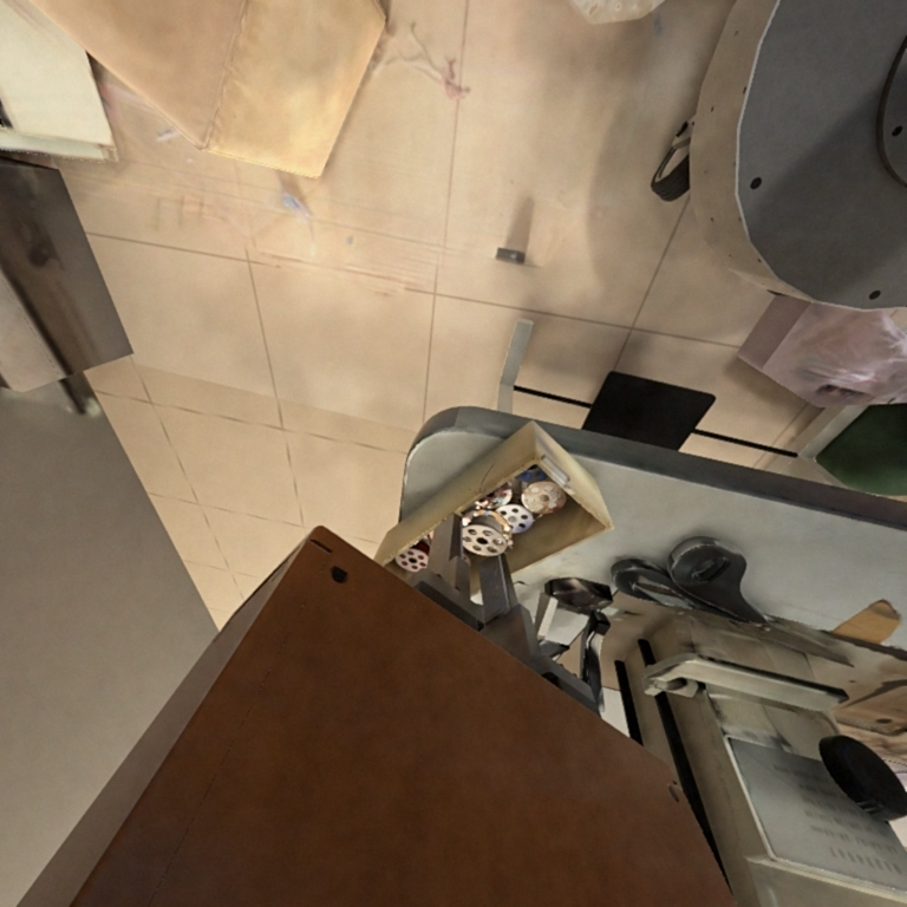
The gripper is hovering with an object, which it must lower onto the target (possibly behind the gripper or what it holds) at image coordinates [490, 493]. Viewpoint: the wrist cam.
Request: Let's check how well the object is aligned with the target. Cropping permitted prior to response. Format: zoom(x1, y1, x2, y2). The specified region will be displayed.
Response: zoom(440, 450, 560, 570)
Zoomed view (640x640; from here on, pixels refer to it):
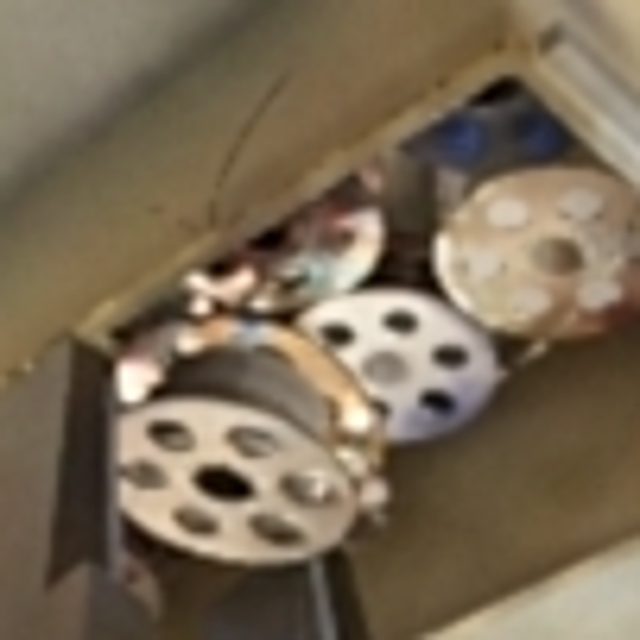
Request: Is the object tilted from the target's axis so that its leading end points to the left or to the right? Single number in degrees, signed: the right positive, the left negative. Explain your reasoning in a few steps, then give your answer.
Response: Leading end at (244, 395)
10 mm back along its center line: (224, 475)
If it were straight, that would be at (236, 470)
The difference has a component of 11.4 px to the left
At about 10.33 px/mm, that's 11.4 / 10.33 = 1.1 mm
Its rear end leans asin(1.1 / 10) = 6° that way, so its leading end points to the right
Answer: +6
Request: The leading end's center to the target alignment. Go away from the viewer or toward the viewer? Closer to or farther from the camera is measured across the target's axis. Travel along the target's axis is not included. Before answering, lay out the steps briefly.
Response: Leading end at (244, 395), target at (266, 229)
Gap along the axis ≈ 27.8 mm
Pushed straight on, it lands at (263, 215)
Its miss has a component of 12.8 px toward the viewer
Scale that way ≈ 6.48 px/mm
Offset = 12.8 / 6.48 = 2.0 mm
Answer: away
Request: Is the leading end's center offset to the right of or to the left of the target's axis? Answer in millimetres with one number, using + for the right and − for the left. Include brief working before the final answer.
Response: Leading end at (244, 395), target at (266, 229)
Gap along the axis ≈ 27.8 mm
Pushed straight on, it lands at (263, 215)
Its miss has a component of 4.6 px to the left
Scale that way ≈ 8.78 px/mm
Offset = 4.6 / 8.78 = 0.5 mm
Answer: -0.5
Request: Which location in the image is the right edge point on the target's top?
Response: (382, 242)
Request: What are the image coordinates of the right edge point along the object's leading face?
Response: (372, 423)
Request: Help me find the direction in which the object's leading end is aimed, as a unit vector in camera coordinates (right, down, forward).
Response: [0.27, -0.64, 0.72]
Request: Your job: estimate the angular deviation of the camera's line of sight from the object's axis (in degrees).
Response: 53
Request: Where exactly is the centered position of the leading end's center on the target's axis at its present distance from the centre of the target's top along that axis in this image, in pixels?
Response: (247, 408)
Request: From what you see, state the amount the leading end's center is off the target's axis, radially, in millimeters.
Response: 2.0
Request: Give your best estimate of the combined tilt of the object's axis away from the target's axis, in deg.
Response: 9
